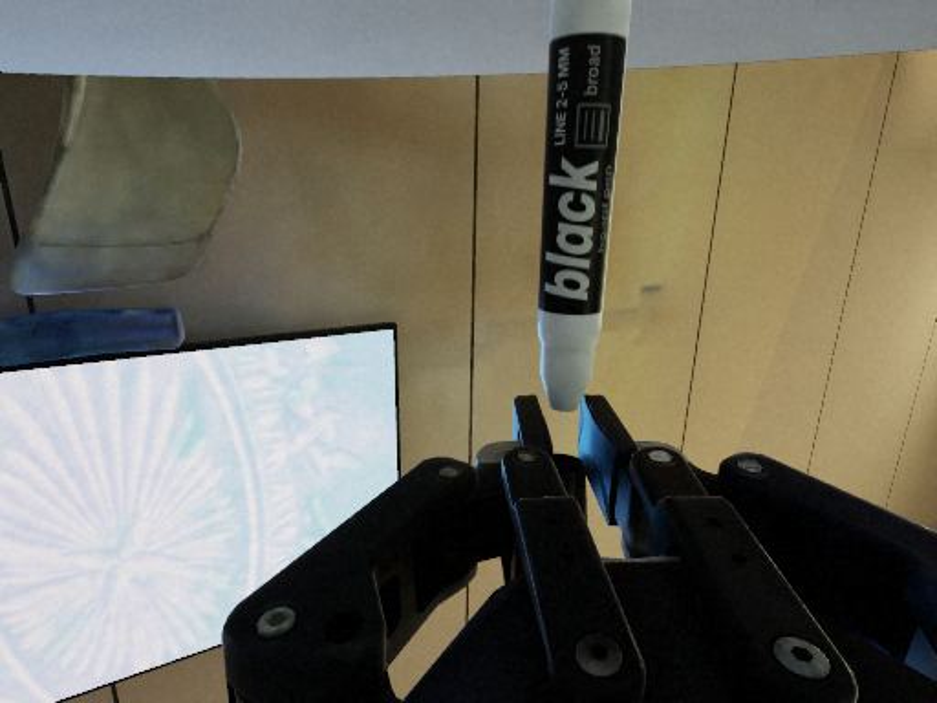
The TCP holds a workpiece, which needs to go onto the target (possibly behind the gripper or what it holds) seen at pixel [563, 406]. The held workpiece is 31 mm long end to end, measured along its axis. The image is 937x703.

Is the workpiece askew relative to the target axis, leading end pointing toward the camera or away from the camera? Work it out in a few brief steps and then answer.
Leading end at (559, 462)
10 mm back along its center line: (558, 493)
If it were straight, that would be at (557, 492)
The difference has a component of 1.6 px toward the camera
At about 1.72 px/mm, that's 1.6 / 1.72 = 0.9 mm
Its back end leans asin(0.9 / 10) = 5° that way, so its leading end points away from the camera
Final answer: Away
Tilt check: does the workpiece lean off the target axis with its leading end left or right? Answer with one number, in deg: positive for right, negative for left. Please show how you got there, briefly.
Leading end at (559, 462)
10 mm back along its center line: (558, 493)
If it were straight, that would be at (557, 492)
The difference has a component of 0.5 px right
At about 3.35 px/mm, that's 0.5 / 3.35 = 0.1 mm
Its back end leans asin(0.1 / 10) = 1° that way, so its leading end points left
Final answer: -1
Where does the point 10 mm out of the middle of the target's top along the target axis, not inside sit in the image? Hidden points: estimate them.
(561, 438)
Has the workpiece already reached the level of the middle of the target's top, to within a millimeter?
No
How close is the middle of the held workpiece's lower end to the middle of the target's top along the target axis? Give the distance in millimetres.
19.1 mm
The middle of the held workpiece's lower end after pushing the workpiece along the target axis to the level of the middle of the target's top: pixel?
(563, 403)
